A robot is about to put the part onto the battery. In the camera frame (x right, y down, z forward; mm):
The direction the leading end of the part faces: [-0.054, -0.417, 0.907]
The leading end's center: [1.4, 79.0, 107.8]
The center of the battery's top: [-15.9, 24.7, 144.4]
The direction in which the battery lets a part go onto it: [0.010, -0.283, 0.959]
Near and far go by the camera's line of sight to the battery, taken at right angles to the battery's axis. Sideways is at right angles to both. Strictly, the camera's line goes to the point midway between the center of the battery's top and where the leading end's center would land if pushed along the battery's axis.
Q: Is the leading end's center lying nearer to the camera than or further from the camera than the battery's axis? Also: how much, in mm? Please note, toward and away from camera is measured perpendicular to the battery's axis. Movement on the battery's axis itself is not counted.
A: Further, 40 mm

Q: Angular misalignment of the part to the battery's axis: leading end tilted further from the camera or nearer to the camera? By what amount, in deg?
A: Nearer, 8 degrees

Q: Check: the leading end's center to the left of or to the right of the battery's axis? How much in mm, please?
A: Right, 22 mm

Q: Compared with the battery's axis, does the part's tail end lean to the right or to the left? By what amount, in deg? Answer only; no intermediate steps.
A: Right, 4 degrees
